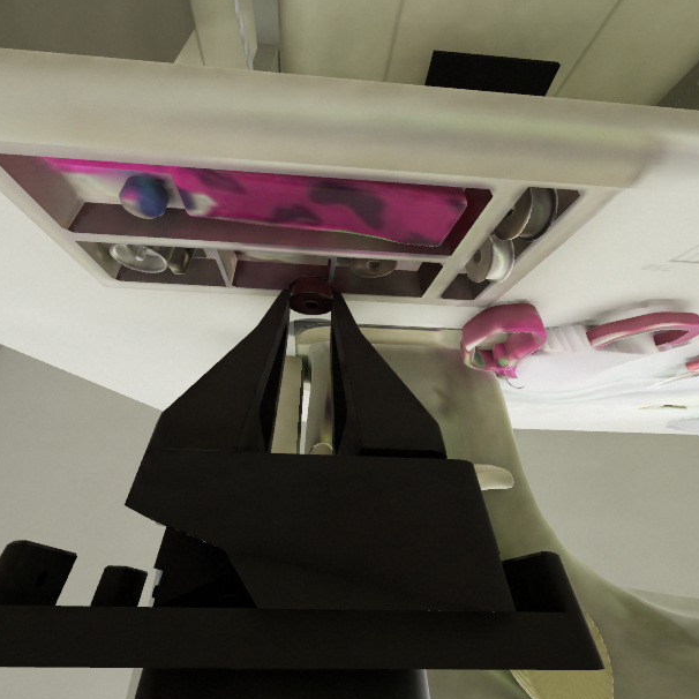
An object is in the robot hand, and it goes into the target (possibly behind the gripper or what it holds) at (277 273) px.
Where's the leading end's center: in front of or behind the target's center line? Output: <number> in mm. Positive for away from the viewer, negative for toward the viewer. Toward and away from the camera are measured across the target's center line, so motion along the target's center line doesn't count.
9
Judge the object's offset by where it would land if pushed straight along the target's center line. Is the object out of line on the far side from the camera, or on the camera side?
On the far side from the camera, 9 mm.
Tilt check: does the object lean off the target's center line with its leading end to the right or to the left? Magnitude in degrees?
Right, 1.0°
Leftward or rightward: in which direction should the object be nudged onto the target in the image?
Leftward
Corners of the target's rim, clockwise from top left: (216, 249), (332, 256), (327, 292), (231, 287)
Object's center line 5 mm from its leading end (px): (311, 297)
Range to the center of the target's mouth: 13.1 cm
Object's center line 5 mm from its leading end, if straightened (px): (311, 298)
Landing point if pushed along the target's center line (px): (312, 286)
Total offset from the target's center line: 18 mm
